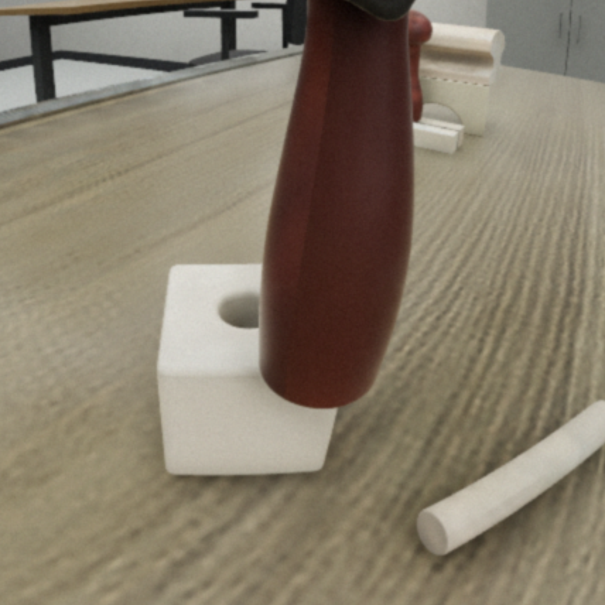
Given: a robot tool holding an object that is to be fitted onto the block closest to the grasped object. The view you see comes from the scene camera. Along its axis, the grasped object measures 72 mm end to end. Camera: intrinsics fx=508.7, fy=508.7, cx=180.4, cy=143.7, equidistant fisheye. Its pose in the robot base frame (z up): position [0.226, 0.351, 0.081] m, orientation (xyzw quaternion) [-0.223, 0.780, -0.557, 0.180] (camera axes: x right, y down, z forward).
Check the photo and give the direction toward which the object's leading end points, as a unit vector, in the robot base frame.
[0.02, 0.00, -1.00]
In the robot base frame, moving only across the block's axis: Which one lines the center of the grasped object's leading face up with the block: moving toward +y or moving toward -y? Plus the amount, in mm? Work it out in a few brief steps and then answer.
Move to the right ≈ -11.6 mm, along [-0.94, -0.35, 0.00]
Move away from the viewer ≈ 14.1 mm, along [0.35, -0.94, 0.00]
y: -11.6 × -0.35 + 14.1 × -0.94 = -9.2 mm
So: -y, 9.2 mm
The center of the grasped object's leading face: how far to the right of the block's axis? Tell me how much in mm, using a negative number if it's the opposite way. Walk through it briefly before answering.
Leading end at (317, 368), block at (249, 307)
Gap along the axis ≈ 0.3 mm
Pushed straight on, it lands at (317, 369)
Its miss has a component of 73.9 px to the right
Scale that way ≈ 6.38 px/mm
Offset = 73.9 / 6.38 = 11.6 mm
So: 11.6
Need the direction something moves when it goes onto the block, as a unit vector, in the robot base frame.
[0.00, 0.00, -1.00]
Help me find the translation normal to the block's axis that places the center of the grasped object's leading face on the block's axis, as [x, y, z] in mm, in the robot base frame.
[15.8, -9.2, 0.0]
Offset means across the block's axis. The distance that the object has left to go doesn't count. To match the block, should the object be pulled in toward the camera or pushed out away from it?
Pushed out
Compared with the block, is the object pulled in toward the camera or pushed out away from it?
Pulled in
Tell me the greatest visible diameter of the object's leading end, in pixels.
119 px
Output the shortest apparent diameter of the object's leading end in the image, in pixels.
81 px
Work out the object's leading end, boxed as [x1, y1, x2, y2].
[257, 330, 376, 412]
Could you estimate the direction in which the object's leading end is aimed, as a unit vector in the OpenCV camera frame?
[0.01, 0.95, 0.32]
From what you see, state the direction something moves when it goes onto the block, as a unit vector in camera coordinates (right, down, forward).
[0.03, 0.95, 0.32]
